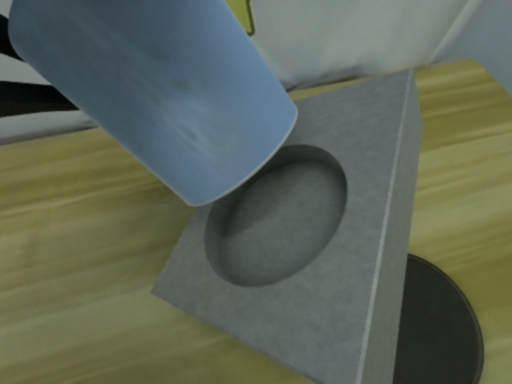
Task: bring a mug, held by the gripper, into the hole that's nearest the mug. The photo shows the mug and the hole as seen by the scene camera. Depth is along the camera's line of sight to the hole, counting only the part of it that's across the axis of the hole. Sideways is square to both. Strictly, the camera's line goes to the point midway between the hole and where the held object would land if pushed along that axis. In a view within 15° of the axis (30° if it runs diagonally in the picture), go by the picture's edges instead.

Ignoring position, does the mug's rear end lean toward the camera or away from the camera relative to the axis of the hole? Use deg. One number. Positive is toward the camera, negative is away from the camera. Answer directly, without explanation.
-12

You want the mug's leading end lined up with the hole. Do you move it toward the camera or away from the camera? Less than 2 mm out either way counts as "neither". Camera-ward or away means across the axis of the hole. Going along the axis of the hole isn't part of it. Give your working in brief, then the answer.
Leading end at (237, 152), hole at (265, 205)
Gap along the axis ≈ 15.2 mm
Pushed straight in, it lands at (252, 168)
Its miss has a component of 35.4 px away from the camera
Scale that way ≈ 1.1 px/mm
Offset = 35.4 / 1.1 = 32.2 mm
=> Toward
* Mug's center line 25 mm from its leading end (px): (207, 118)
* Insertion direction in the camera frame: [0.54, 0.56, 0.62]
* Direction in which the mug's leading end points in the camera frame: [0.61, 0.65, 0.45]
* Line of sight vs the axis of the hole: 48°
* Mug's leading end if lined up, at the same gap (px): (249, 188)
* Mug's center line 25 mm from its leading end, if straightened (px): (209, 120)
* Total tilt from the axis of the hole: 12°
